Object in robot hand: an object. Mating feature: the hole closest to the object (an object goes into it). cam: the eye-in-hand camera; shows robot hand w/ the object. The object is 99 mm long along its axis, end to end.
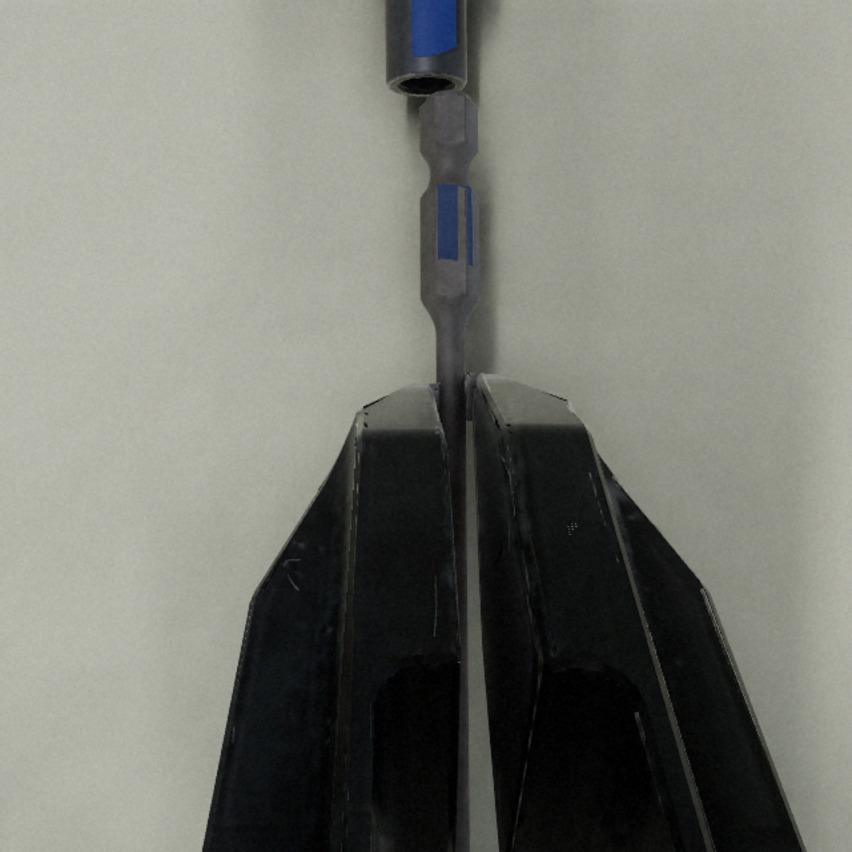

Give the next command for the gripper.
Swing the object's back end 13° further from the camera, pivoting on its leading end. Shift the object 2.7 mm to the left and 5.1 mm further from the camera. Then slide it straight in.
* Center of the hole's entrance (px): (426, 86)
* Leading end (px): (448, 100)
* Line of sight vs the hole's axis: 74°
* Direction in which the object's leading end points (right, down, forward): [0.00, -0.99, 0.16]
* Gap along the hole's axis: 3.2 mm
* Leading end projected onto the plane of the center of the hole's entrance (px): (448, 73)
